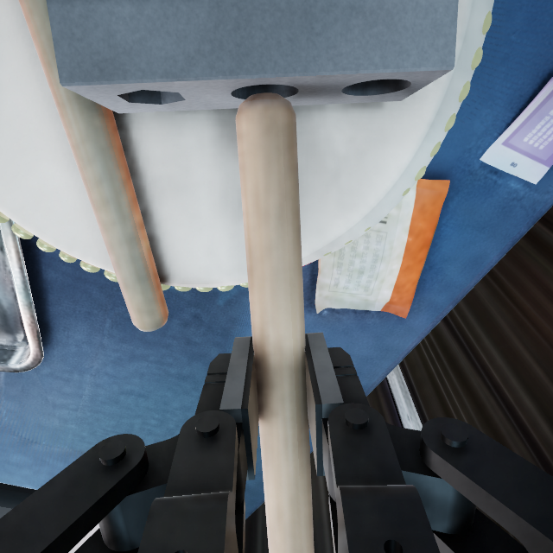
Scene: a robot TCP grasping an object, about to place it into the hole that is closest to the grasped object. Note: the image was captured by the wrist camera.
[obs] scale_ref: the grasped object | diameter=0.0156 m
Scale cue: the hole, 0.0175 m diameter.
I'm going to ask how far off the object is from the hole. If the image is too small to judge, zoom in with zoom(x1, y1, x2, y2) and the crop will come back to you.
zoom(120, 20, 400, 300)
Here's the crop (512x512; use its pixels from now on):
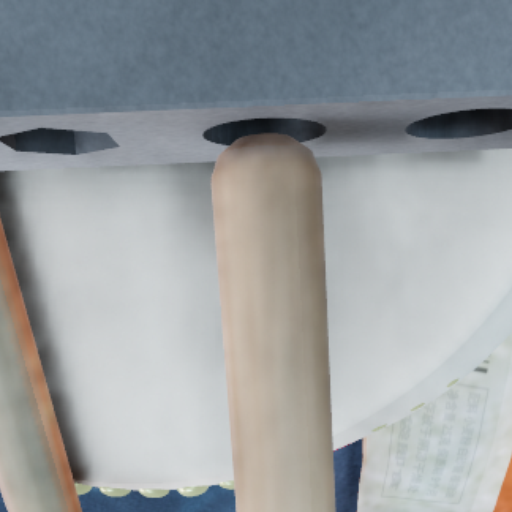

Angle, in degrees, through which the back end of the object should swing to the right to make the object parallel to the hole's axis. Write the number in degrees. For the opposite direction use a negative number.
-1

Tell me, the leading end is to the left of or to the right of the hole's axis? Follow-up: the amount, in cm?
Left, 0.02 cm

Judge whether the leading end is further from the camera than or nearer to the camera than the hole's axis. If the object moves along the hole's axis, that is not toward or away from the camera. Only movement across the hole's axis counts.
Nearer

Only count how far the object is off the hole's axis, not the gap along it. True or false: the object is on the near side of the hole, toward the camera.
True
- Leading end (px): (264, 139)
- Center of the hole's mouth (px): (264, 133)
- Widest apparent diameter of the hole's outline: 124 px
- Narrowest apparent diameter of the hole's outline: 29 px
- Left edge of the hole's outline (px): (202, 136)
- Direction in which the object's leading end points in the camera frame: [-0.06, -0.97, -0.24]
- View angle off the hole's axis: 78 degrees
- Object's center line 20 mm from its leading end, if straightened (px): (271, 287)
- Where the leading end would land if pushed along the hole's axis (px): (263, 130)
